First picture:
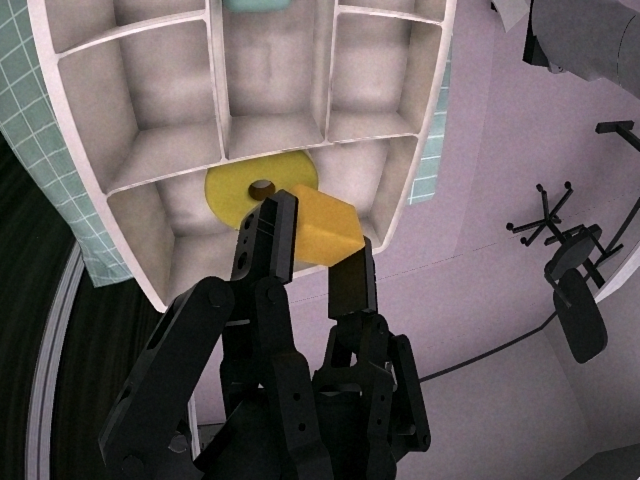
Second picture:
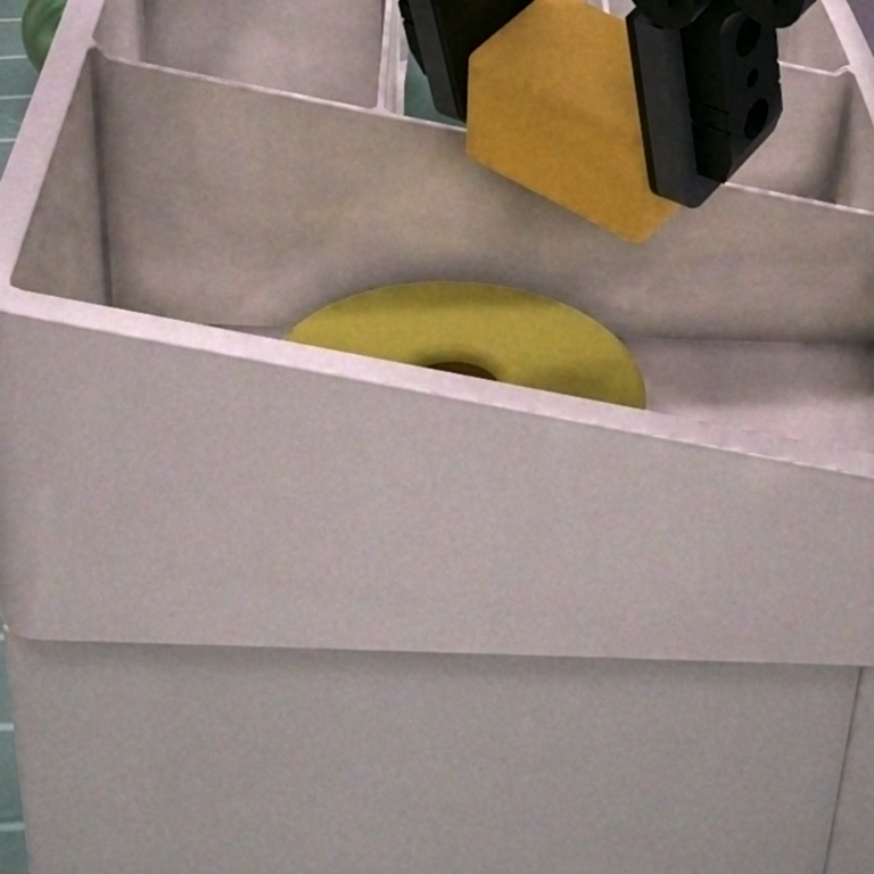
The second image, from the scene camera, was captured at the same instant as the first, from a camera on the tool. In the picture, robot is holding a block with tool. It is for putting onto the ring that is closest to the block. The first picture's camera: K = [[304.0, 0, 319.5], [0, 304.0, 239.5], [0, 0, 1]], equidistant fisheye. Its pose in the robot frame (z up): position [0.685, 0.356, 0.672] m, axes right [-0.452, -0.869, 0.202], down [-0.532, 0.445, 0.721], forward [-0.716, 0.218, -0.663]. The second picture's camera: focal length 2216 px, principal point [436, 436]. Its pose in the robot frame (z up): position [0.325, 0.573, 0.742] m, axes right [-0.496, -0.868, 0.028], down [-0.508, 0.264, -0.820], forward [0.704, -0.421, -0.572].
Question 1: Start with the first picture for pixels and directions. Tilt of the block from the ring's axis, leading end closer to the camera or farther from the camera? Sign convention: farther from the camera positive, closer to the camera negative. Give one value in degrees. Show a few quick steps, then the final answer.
If it were straight, the block would be seen about 42° from end-on
It's seen about 56° from end-on
Its rear end leans 56 - 42 = 14° farther from the camera, so its leading end points closer to the camera
Answer: -14
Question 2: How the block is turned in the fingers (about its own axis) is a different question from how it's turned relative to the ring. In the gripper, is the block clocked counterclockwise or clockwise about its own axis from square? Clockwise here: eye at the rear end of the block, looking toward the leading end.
Counterclockwise
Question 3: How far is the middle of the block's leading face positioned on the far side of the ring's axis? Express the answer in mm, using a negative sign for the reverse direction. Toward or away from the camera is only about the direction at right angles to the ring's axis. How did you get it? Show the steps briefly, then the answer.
The first picture: leading end at [311, 207], ring at [262, 193]
The second picture: leading end at [590, 165], ring at [455, 374]
Let g be the gap along the axis, d the offset away from the first picture's camera, and s the offset to the right in the first picture
s ≈ 22.9 mm
In the first picture it looks 8.8 mm out along the axis: 0.61 g + 0.79 d - 0.09 s = 8.8
In the second picture it looks 35.6 mm out along the axis: 0.84 g - 0.54 d + 0.07 s = 35.6
Solving: g = 33.0 mm, d = -11.7 mm
Answer: -11.7
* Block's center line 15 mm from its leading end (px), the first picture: [316, 235]
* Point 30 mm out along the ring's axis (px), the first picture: [266, 230]
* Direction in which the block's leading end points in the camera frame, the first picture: [-0.17, -0.87, 0.47]
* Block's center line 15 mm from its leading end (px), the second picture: [596, 96]
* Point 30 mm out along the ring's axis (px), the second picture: [461, 219]
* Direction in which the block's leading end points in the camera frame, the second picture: [-0.01, 0.66, 0.75]
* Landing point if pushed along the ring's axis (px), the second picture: [577, 332]
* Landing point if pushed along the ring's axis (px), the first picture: [300, 168]
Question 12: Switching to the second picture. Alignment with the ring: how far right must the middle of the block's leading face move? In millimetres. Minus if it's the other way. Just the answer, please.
-20.7
